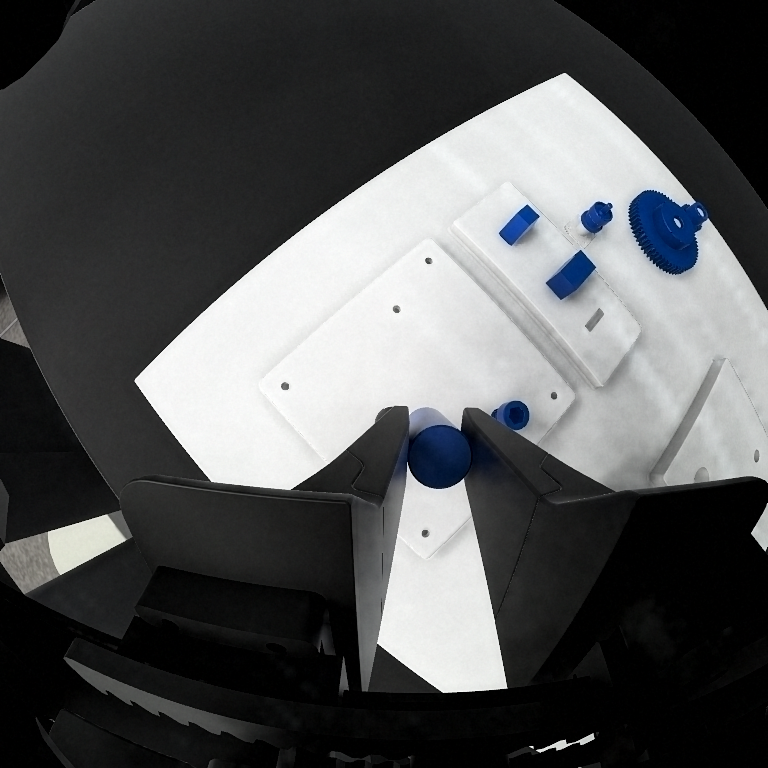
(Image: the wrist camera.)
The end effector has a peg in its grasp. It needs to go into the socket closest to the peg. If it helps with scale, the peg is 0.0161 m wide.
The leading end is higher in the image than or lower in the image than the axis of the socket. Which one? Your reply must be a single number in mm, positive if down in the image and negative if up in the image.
2.5
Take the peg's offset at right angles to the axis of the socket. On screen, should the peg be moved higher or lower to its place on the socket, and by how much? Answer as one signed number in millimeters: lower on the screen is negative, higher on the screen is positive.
+2.5 mm
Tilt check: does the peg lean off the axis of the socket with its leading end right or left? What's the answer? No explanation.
right
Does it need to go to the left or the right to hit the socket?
left
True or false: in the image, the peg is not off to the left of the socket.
True
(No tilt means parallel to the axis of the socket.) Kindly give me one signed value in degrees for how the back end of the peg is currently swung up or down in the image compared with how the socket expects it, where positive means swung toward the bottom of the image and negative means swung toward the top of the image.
+9°
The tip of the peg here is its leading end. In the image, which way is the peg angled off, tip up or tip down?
Tip up
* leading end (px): (425, 429)
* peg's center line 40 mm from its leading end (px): (436, 450)
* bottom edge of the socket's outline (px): (394, 444)
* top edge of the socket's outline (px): (394, 405)
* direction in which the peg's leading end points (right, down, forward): [0.03, -0.03, 1.00]
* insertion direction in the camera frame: [-0.10, 0.13, 0.99]
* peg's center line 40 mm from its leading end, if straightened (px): (456, 425)
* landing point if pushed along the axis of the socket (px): (411, 430)
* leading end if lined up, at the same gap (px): (404, 422)
